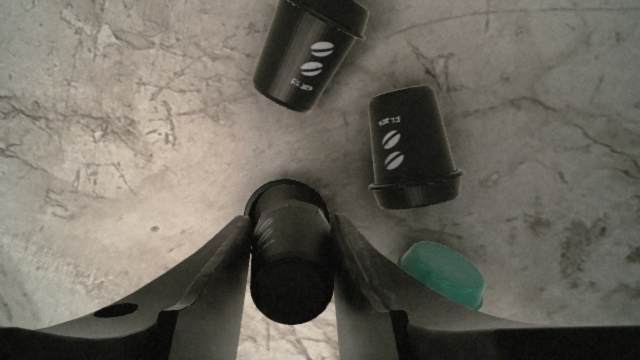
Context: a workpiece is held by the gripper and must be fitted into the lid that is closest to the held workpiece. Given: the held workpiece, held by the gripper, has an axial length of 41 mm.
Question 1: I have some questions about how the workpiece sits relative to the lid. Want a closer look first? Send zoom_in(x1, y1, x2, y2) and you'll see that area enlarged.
zoom_in(210, 130, 410, 330)
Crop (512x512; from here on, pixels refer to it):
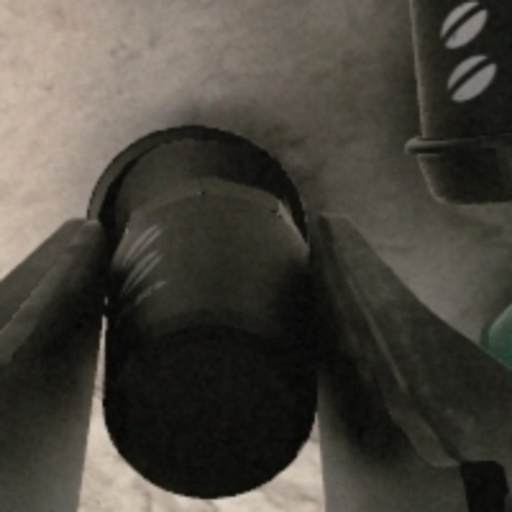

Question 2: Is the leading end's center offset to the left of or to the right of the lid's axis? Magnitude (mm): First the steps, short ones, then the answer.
Leading end at x=212, y=267, lid at x=195, y=235
Gap along the axis ≈ 10.3 mm
Pushed straight in, it lands at x=219, y=246
Its miss has a component of 25.4 px to the right
Scale that way ≈ 6.11 px/mm
Offset = 25.4 / 6.11 = 4.2 mm
Answer: 4.2 mm right

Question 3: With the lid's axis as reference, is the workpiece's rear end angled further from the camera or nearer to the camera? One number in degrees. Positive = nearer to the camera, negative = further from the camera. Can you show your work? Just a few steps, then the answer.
If it were straight, the workpiece would be seen about 21° from end-on
It's seen about 25° from end-on
Its rear end leans 25 - 21 = 4° further from the camera, so its leading end points nearer to the camera
Answer: -4

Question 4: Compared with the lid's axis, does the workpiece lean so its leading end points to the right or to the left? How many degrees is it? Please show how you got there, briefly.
Leading end at x=212, y=267
30 mm back along its center line: x=211, y=368
If it were straight, that would be at x=189, y=349
The difference has a component of 26.4 px to the right
At about 7.88 px/mm, that's 26.4 / 7.88 = 3.4 mm
Its rear end leans asin(3.4 / 30) = 7° that way, so its leading end points to the left
Answer: 7 degrees left
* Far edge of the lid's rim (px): x=167, y=323
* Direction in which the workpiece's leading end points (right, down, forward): [-0.05, -0.30, 0.95]
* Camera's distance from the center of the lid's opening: 17.4 cm
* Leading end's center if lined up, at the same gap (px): x=188, y=256
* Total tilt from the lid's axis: 7 degrees
